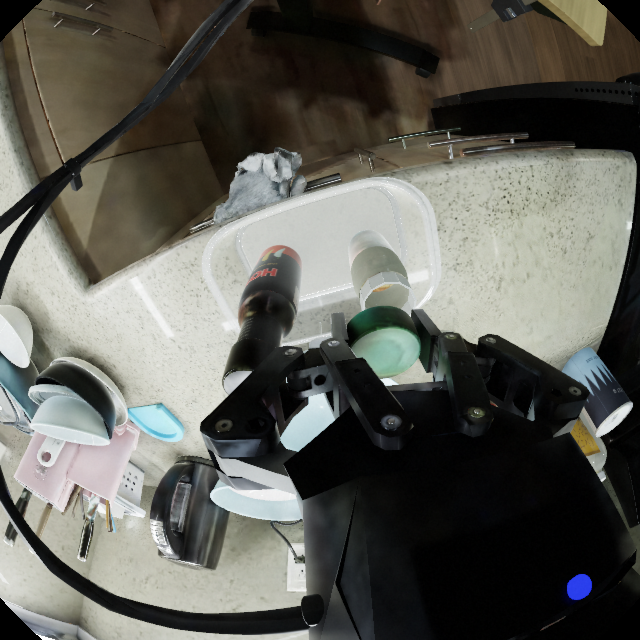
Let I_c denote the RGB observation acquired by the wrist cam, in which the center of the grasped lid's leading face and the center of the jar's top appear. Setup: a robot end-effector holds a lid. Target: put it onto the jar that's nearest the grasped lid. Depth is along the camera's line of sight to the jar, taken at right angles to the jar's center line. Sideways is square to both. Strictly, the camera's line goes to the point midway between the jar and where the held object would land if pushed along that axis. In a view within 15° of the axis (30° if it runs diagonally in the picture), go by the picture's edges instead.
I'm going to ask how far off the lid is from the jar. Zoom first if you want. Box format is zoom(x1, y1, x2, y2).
zoom(290, 230, 470, 410)
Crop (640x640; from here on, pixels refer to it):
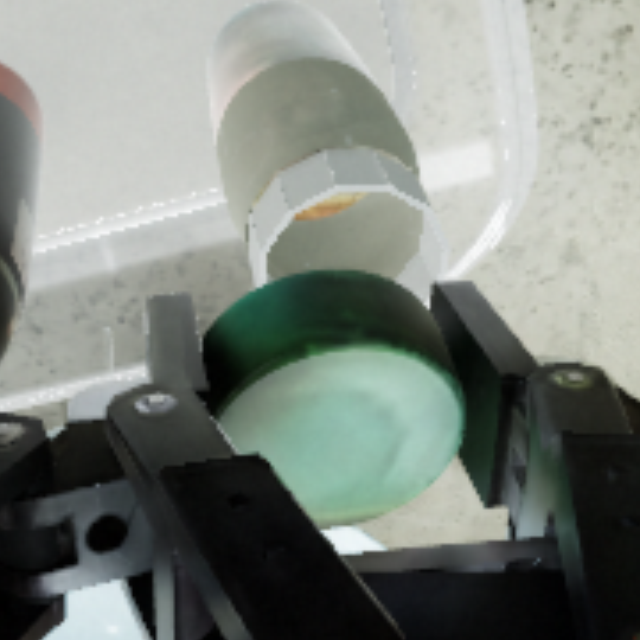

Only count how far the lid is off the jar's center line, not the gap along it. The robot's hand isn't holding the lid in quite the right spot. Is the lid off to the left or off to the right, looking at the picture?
It's off to the left.
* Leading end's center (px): [316, 370]
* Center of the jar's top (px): [354, 271]
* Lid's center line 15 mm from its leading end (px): [331, 436]
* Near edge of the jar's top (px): [330, 187]
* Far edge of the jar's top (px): [375, 345]
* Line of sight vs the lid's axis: 43.2°
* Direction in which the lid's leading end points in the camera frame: [-0.01, -0.63, 0.78]
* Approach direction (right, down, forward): [0.00, -0.59, 0.81]
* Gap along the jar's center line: 27 mm
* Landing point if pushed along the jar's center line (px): [291, 276]
